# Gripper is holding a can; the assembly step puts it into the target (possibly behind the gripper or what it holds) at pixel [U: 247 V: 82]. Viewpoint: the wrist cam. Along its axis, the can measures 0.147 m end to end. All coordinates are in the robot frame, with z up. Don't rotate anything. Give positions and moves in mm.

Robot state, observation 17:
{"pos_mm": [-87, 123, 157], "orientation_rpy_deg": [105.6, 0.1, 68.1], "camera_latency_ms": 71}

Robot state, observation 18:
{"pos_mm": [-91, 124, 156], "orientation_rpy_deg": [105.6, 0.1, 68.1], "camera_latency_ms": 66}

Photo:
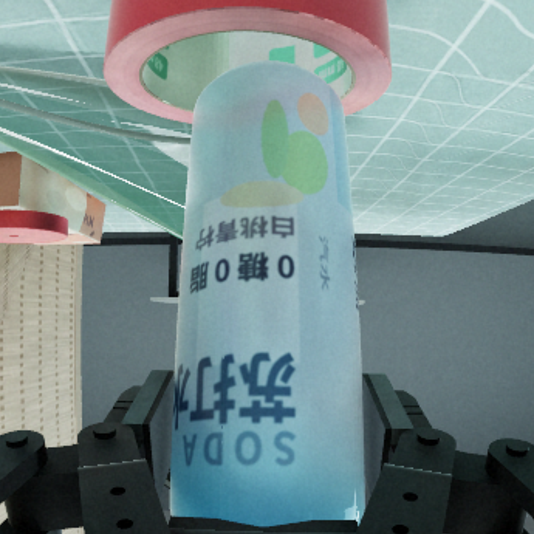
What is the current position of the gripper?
[-91, 124, 156]
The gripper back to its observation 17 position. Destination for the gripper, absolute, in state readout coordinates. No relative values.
[-87, 123, 157]
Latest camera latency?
66 ms
